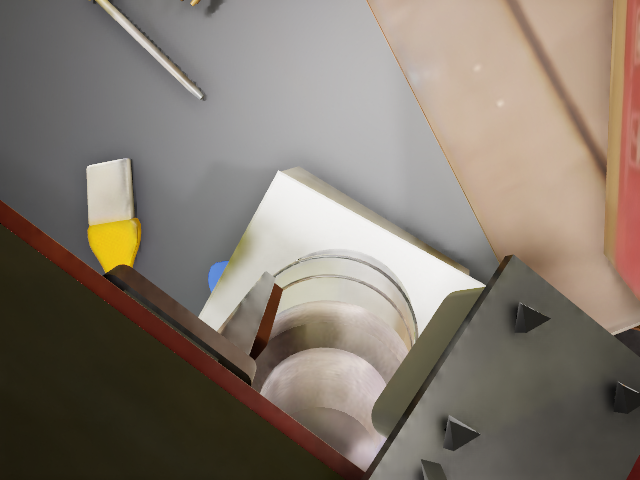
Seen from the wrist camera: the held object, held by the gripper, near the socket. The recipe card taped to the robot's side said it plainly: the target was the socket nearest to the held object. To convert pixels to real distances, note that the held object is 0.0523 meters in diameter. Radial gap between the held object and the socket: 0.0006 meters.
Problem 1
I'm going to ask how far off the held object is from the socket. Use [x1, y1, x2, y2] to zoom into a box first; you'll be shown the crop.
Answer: [210, 130, 560, 480]
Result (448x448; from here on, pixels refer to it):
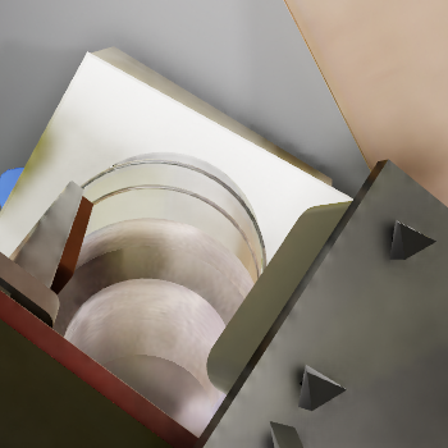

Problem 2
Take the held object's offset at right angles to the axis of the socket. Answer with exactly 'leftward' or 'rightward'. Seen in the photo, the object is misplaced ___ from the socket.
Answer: leftward

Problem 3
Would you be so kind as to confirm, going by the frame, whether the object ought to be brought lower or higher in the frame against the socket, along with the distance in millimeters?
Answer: Lower, 2.2 mm

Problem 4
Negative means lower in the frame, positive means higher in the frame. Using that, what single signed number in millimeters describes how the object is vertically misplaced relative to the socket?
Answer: +2.2 mm

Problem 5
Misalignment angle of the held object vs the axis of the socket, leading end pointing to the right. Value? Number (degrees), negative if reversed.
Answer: 6

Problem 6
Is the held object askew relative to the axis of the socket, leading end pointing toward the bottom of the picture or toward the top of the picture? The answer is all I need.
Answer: up
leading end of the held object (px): (155, 265)
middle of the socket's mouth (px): (162, 252)
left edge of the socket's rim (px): (60, 253)
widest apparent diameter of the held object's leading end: 222 px
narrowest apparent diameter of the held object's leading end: 207 px
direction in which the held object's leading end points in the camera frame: [0.05, -0.22, 0.97]
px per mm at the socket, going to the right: 3.8

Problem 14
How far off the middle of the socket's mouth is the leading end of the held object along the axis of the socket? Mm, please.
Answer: Hard to tell from nearly end-on: probably 16 to 39 mm. A look from the side would help.
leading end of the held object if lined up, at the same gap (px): (171, 274)
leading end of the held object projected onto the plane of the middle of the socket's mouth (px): (148, 244)
